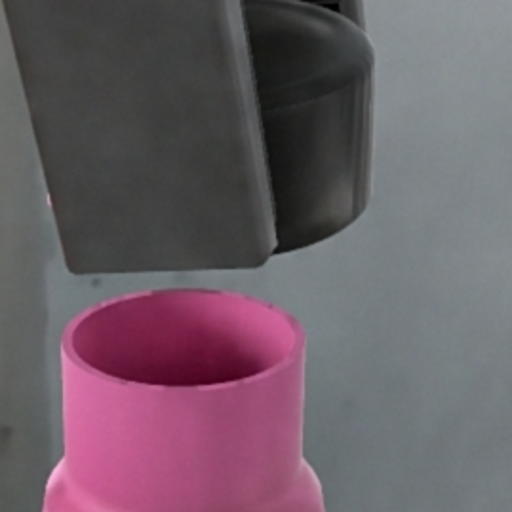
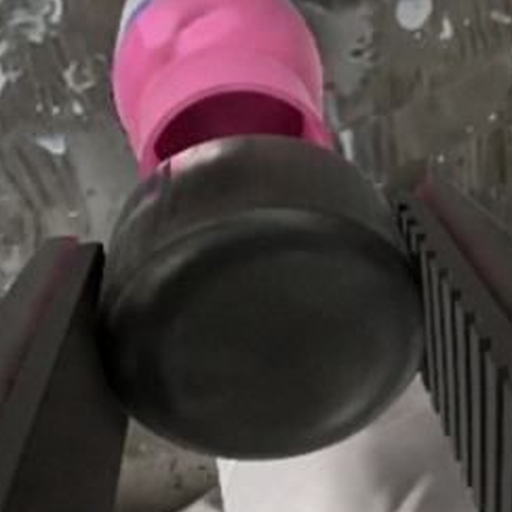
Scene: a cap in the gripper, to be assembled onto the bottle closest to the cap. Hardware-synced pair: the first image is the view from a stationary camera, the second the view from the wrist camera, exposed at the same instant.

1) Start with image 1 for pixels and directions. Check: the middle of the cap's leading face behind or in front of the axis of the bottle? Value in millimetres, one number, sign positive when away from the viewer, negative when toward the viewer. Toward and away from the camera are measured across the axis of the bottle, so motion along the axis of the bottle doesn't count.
-1

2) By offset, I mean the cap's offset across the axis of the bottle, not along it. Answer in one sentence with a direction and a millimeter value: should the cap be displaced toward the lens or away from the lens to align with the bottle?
It should be displaced 1 mm away from the lens.

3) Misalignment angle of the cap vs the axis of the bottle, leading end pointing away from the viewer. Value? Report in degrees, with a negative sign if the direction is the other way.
3

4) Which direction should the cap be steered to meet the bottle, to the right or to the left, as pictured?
It should be steered to the left.

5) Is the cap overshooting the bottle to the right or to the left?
right
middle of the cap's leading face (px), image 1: (207, 192)
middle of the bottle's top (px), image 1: (182, 337)
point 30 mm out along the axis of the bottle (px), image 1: (182, 91)
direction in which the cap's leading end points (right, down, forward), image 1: [0.10, 0.86, 0.50]
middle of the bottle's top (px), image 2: (238, 175)
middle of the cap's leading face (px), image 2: (254, 264)
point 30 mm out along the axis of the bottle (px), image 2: (266, 299)
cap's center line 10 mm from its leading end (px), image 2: (260, 314)
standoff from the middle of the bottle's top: 19 mm
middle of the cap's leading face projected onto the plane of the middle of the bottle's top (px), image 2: (238, 194)
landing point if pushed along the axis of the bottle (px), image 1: (207, 341)

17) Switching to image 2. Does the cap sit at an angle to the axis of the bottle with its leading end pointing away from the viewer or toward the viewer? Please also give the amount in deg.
0°

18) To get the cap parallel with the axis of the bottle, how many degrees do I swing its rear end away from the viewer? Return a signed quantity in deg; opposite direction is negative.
0
